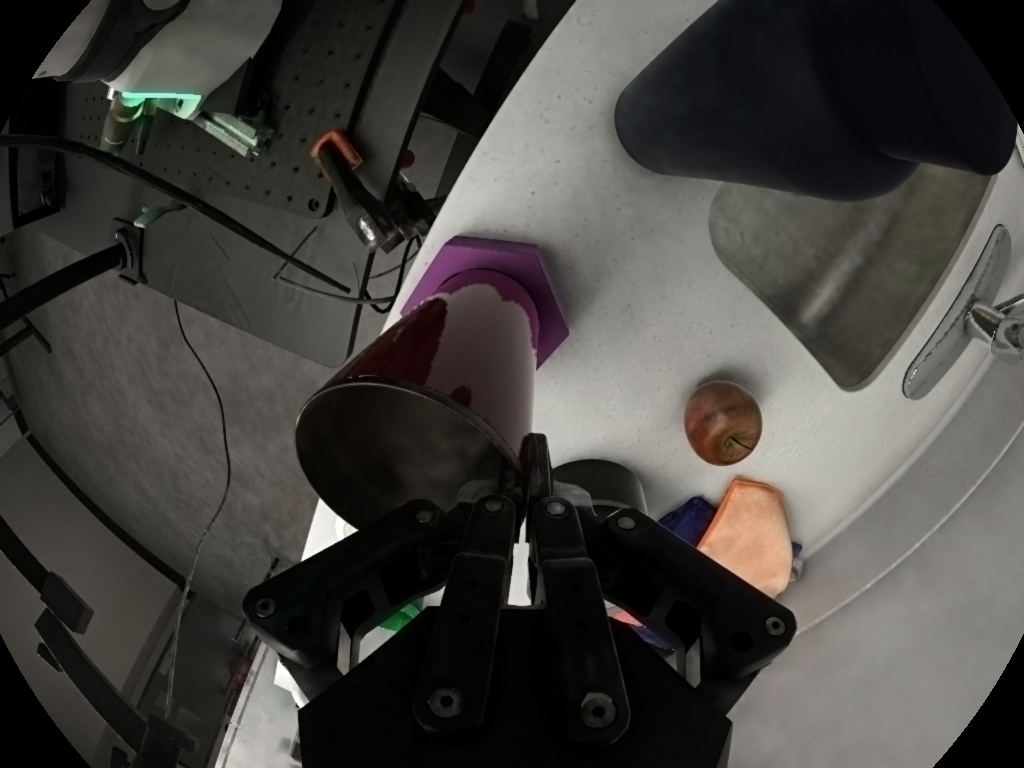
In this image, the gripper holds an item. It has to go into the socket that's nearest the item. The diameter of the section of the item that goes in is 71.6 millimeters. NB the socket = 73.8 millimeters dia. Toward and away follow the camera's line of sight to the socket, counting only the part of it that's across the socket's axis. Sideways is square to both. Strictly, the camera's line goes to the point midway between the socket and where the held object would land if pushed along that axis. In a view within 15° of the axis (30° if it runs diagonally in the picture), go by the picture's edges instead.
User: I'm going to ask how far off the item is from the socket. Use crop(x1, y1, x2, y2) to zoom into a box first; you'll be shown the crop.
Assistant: crop(300, 140, 710, 550)
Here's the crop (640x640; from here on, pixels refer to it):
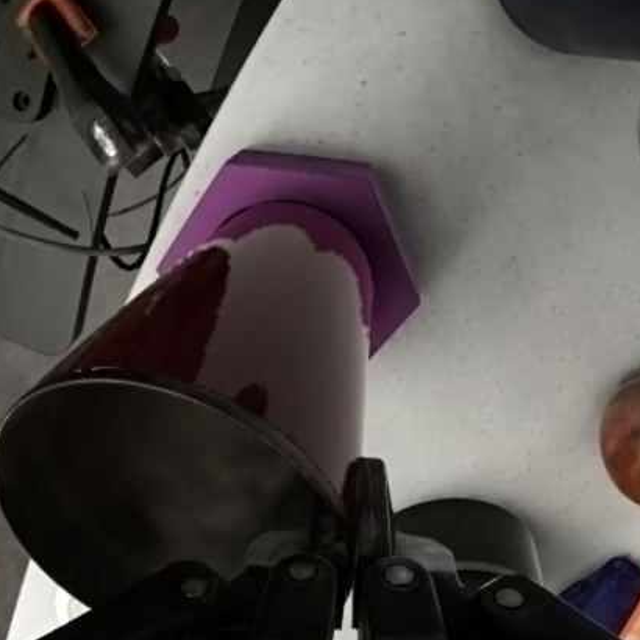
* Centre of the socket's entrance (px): (285, 285)
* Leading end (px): (287, 282)
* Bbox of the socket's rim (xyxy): [199, 199, 373, 362]
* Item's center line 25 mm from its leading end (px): (273, 309)
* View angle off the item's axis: 27°
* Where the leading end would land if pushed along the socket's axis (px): (289, 279)

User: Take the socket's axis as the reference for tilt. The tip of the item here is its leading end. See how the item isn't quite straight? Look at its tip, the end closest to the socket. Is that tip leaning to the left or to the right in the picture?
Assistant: Right

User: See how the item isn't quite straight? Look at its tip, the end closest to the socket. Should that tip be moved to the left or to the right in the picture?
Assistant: Left

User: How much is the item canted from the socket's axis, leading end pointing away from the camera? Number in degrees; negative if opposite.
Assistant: -3

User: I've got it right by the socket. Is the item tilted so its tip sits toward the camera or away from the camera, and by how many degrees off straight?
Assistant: Tip toward the camera, 3°

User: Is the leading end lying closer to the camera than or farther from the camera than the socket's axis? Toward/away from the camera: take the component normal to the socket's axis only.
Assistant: Closer
